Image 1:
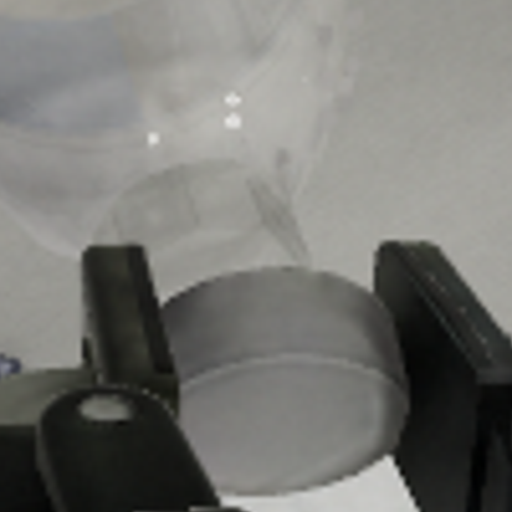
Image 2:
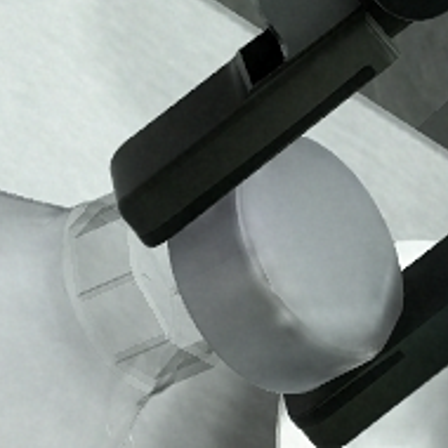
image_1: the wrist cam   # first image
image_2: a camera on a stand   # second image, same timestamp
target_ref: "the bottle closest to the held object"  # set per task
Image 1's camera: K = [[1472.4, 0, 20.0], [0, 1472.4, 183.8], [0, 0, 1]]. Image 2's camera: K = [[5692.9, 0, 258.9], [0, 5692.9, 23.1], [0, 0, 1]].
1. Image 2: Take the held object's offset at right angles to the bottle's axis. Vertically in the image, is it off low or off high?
Low

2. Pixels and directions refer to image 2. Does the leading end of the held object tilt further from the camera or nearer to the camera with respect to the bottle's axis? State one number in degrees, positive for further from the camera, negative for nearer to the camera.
8.4

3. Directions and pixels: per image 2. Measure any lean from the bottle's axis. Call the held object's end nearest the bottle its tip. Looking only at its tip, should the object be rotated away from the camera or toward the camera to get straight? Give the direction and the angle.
Toward the camera, 8.4°

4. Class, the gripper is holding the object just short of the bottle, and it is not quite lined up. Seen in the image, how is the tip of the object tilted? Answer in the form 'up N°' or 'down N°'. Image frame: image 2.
down 3.8°

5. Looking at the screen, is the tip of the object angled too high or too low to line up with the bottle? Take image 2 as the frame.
Too low
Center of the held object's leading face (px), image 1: (261, 342)
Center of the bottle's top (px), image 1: (210, 290)
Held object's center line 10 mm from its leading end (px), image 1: (273, 417)
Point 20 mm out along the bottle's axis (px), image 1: (254, 426)
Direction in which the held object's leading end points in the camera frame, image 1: [-0.02, -0.76, 0.65]
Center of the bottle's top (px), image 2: (182, 270)
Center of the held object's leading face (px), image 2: (249, 282)
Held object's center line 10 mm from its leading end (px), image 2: (310, 249)
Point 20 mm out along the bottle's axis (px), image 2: (320, 210)
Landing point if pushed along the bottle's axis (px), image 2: (198, 304)
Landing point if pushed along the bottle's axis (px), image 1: (244, 294)
